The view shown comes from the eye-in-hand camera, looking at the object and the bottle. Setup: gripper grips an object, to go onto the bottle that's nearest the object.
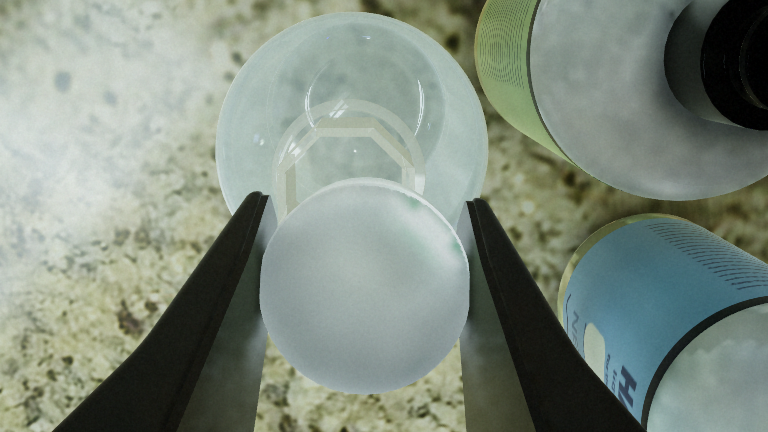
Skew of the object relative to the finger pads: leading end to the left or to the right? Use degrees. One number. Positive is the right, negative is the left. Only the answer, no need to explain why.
0
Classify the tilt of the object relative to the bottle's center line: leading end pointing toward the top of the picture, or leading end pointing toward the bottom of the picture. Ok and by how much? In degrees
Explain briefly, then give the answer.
Leading end at (366, 270)
10 mm back along its center line: (365, 280)
If it were straight, that would be at (365, 291)
The difference has a component of 10.6 px toward the top of the picture
At about 6.73 px/mm, that's 10.6 / 6.73 = 1.6 mm
Its rear end leans asin(1.6 / 10) = 9° that way, so its leading end points toward the bottom of the picture
Answer: 9° down
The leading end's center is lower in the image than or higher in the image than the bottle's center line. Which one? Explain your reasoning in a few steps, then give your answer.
Leading end at (366, 270), bottle at (345, 196)
Gap along the axis ≈ 6.6 mm
Pushed straight on, it lands at (366, 258)
Its miss has a component of 62.7 px toward the bottom of the picture
Scale that way ≈ 6.02 px/mm
Offset = 62.7 / 6.02 = 10.4 mm
Answer: lower
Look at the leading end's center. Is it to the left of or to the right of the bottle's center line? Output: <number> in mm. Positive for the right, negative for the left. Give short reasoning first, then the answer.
Leading end at (366, 270), bottle at (345, 196)
Gap along the axis ≈ 6.6 mm
Pushed straight on, it lands at (366, 258)
Its miss has a component of 19.9 px to the right
Scale that way ≈ 6.2 px/mm
Offset = 19.9 / 6.2 = 3.2 mm
Answer: 3.2
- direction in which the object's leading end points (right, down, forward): [-0.02, -0.07, 1.00]
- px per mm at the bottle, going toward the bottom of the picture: 6.1
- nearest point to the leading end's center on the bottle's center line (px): (344, 204)
